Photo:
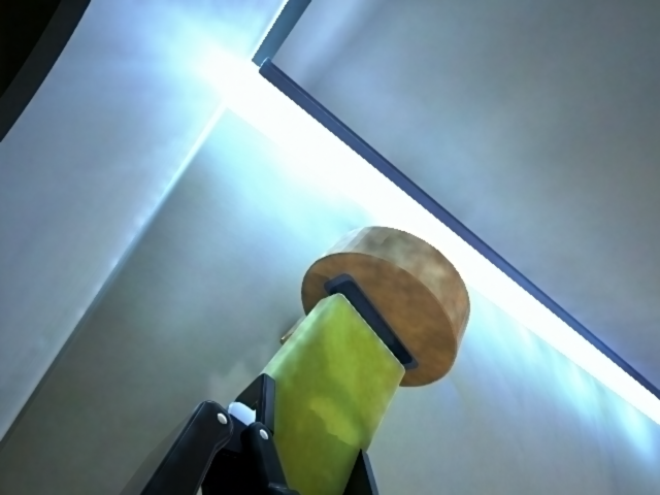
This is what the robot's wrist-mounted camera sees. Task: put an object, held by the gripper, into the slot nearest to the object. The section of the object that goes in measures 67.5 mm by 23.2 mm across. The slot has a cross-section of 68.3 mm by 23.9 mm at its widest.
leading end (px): (364, 332)
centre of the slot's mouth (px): (370, 325)
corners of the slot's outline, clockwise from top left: (327, 289), (350, 278), (415, 362), (387, 367)
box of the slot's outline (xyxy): [327, 278, 415, 367]
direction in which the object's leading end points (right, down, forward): [0.52, -0.55, 0.65]
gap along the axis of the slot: 8.0 mm
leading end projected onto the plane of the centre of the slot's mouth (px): (369, 324)
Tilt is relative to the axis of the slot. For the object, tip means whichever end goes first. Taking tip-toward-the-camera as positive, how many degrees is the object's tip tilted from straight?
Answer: 5 degrees
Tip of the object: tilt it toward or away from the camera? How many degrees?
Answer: Away, 5°
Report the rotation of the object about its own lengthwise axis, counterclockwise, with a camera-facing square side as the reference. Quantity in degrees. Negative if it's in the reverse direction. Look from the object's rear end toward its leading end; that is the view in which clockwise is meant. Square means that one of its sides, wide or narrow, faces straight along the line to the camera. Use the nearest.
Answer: -27
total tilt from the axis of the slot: 5°
